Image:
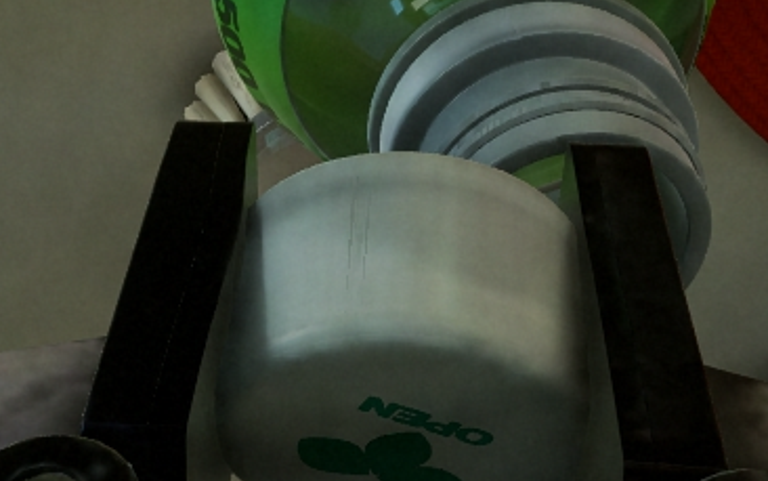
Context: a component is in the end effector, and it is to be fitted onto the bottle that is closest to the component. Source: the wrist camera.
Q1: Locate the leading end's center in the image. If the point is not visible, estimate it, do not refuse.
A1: (406, 263)
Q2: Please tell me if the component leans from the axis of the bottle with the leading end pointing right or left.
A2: right
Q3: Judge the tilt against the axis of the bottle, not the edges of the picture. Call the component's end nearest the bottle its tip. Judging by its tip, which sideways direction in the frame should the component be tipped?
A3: Left
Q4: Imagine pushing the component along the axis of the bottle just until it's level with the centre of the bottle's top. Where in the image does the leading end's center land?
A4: (397, 220)
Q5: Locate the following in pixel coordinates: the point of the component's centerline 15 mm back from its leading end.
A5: (401, 421)
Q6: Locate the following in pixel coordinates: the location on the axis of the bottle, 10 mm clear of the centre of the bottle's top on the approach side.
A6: (600, 325)
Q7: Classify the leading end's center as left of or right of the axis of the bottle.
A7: left
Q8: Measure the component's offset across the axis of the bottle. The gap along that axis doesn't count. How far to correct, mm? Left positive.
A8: -14.2 mm
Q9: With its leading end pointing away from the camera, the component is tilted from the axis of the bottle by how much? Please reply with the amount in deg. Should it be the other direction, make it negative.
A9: -11
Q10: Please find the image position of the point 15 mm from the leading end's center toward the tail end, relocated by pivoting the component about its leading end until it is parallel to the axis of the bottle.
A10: (430, 392)
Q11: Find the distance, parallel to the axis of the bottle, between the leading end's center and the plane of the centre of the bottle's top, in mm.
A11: 5.8 mm
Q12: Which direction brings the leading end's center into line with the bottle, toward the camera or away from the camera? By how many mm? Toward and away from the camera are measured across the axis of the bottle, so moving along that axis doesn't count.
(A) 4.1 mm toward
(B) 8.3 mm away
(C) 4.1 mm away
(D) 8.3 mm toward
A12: B
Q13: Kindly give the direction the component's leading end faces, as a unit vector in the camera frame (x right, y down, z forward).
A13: [0.05, -0.72, 0.69]
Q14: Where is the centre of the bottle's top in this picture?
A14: (573, 249)
